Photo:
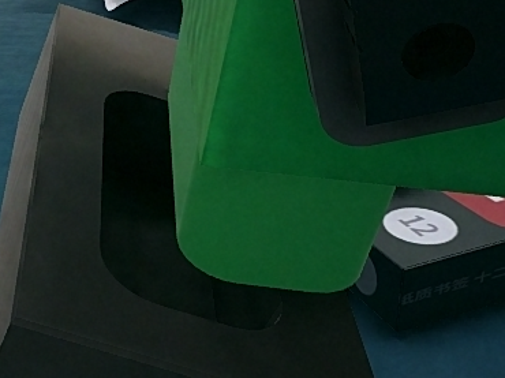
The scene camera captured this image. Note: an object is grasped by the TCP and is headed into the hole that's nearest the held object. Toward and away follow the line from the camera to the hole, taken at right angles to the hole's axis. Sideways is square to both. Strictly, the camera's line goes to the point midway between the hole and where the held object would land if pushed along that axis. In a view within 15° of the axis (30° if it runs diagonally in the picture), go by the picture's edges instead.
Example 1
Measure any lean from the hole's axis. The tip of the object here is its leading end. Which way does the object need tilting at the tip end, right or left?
Left
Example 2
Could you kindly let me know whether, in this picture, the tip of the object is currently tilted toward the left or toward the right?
The tip is tilted toward the right.
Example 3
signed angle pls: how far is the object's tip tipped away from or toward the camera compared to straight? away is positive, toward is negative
+7°
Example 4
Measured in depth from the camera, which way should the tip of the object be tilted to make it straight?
Toward the camera
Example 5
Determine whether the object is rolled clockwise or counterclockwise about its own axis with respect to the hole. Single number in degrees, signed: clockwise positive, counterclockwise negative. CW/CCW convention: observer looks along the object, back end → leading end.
0
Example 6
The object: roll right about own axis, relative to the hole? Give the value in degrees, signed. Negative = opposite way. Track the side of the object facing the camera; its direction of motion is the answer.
0
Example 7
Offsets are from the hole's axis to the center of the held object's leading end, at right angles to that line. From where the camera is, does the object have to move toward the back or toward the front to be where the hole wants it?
front
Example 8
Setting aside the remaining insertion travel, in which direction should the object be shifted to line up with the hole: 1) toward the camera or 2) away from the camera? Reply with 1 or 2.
1
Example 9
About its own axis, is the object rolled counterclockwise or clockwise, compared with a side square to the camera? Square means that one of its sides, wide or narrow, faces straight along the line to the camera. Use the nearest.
Counterclockwise
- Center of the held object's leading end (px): (251, 168)
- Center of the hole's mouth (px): (181, 190)
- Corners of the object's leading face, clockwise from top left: (166, 75), (304, 88), (372, 301), (178, 278)
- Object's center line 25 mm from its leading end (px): (284, 44)
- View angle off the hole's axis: 58°
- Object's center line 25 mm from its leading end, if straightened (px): (320, 48)
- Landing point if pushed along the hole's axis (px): (239, 188)
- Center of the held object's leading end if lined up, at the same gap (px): (192, 169)
